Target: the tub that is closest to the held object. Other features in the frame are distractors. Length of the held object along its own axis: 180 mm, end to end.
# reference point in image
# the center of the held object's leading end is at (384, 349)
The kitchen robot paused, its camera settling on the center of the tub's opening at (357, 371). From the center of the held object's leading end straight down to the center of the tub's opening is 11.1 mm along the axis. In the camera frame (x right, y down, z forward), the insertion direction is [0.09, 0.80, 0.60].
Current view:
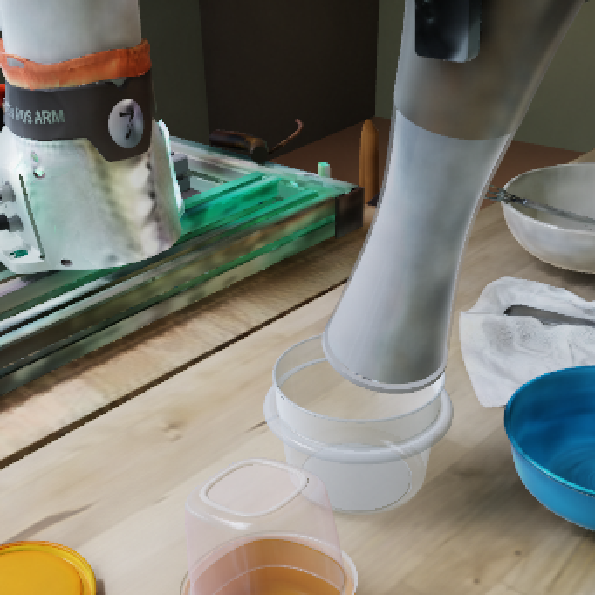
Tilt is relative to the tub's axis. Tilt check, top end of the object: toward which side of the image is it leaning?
Right
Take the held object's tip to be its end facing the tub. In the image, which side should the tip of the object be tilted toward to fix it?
Right
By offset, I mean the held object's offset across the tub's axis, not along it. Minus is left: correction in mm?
-12.5 mm
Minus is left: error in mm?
12.5 mm
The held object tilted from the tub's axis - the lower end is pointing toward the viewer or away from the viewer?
Away
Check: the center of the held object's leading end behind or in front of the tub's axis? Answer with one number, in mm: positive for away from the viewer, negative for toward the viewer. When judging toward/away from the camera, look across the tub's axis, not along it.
4.0
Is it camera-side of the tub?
No.
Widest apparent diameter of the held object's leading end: 127 px
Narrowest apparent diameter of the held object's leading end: 84 px
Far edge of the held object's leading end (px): (387, 308)
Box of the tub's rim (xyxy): [275, 332, 442, 418]
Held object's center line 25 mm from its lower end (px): (395, 310)
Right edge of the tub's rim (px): (443, 373)
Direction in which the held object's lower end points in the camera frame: [-0.05, 0.63, 0.77]
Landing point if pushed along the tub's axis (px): (383, 368)
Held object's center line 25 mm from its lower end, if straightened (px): (386, 303)
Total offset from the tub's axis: 13.1 mm
